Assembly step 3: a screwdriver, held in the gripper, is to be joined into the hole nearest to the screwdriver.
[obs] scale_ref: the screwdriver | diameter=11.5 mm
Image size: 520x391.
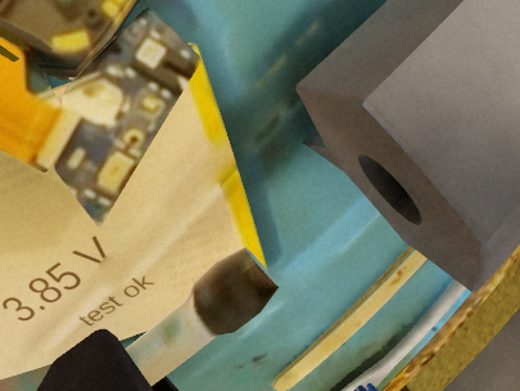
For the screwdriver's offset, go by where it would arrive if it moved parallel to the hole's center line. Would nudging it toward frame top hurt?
Yes
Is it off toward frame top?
Yes
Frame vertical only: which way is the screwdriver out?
Toward the top
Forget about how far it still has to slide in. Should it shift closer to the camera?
Yes
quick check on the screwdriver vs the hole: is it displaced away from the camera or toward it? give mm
away from the camera, 2.8 mm
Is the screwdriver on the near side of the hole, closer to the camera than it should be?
No
